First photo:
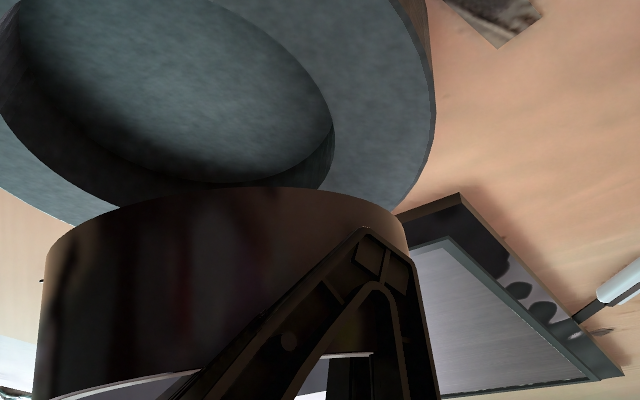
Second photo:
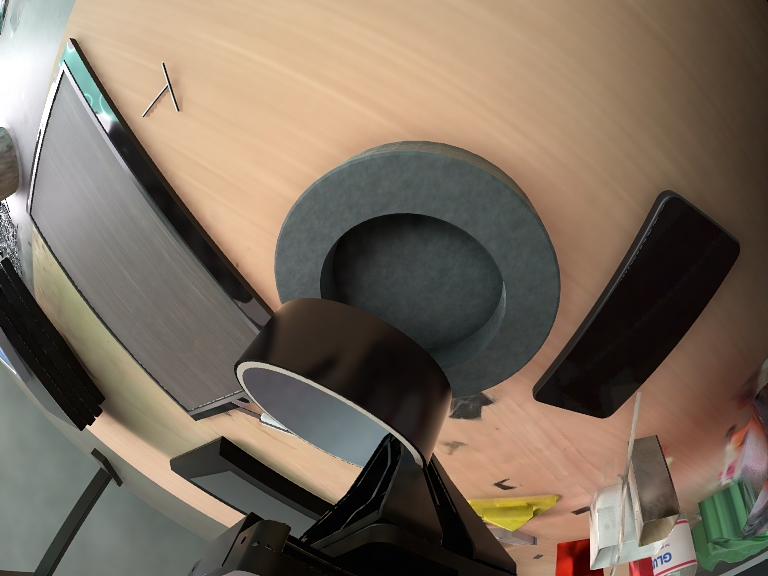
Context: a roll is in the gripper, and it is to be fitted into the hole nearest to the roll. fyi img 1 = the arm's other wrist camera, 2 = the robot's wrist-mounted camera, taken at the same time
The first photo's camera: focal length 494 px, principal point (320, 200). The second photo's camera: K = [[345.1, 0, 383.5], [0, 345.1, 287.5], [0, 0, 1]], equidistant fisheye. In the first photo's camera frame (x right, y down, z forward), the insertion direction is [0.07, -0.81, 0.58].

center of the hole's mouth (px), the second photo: (409, 303)
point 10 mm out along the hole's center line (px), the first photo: (159, 165)
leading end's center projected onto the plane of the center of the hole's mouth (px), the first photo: (253, 180)
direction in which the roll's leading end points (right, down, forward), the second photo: [0.39, -0.66, 0.65]
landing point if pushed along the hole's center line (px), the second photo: (371, 331)
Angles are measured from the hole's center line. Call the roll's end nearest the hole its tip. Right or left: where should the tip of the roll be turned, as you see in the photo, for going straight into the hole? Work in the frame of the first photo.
right
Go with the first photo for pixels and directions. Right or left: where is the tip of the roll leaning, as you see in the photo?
left
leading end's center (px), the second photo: (356, 370)
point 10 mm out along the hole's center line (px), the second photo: (406, 317)
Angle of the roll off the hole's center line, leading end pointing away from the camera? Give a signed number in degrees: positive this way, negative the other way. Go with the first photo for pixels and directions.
-6
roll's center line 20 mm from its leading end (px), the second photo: (335, 408)
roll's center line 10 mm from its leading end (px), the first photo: (240, 304)
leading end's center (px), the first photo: (237, 265)
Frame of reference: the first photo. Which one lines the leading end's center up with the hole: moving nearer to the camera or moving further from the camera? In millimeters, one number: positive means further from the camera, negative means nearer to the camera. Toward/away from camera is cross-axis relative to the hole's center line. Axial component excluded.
-9.5
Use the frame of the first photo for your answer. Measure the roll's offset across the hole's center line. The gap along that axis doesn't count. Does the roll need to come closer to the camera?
Yes.
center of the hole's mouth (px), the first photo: (169, 135)
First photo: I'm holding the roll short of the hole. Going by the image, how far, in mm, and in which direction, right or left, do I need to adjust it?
24.4 mm, left
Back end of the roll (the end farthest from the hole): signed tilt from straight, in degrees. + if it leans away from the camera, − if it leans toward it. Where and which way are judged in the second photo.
14°
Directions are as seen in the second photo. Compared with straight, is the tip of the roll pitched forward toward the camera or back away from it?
The tip is pitched forward toward the camera.
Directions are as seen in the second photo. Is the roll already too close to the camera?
No
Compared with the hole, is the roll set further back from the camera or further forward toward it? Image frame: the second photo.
Further back
